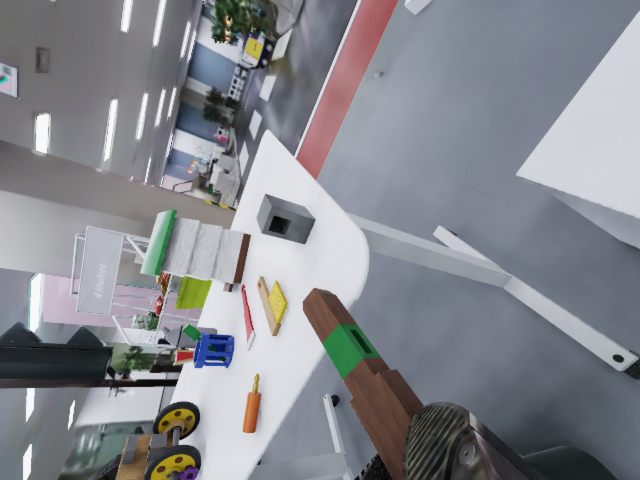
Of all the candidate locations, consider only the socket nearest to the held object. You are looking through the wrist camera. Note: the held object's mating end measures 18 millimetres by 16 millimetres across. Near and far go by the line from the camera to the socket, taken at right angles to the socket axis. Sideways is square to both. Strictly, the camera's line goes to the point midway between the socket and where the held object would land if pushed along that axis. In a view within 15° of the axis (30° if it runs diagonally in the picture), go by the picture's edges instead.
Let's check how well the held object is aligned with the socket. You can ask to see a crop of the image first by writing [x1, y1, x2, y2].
[190, 180, 440, 430]
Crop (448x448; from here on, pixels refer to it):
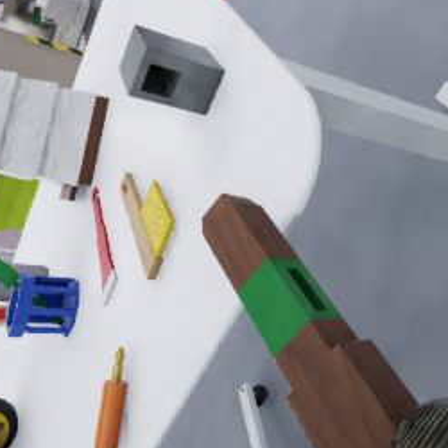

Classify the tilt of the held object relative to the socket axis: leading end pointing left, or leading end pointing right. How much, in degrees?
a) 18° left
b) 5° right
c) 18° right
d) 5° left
d

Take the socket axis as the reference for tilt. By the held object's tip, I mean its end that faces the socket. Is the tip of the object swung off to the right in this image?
No.

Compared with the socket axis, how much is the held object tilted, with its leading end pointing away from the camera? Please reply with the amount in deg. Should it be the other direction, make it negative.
-15

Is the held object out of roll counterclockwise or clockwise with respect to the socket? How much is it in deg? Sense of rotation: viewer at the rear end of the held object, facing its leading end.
12° clockwise

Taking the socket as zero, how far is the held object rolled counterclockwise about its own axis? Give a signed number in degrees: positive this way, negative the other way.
-12

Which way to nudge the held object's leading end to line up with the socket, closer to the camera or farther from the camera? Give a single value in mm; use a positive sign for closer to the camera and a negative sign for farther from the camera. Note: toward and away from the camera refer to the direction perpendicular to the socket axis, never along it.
-0.2
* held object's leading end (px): (224, 207)
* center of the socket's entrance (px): (161, 81)
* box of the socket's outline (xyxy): [140, 63, 181, 98]
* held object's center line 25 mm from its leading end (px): (261, 264)
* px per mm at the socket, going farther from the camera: 1.6
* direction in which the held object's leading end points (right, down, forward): [-0.48, -0.58, 0.66]
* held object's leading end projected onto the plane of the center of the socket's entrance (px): (160, 81)
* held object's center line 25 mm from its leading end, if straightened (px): (249, 257)
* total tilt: 16°
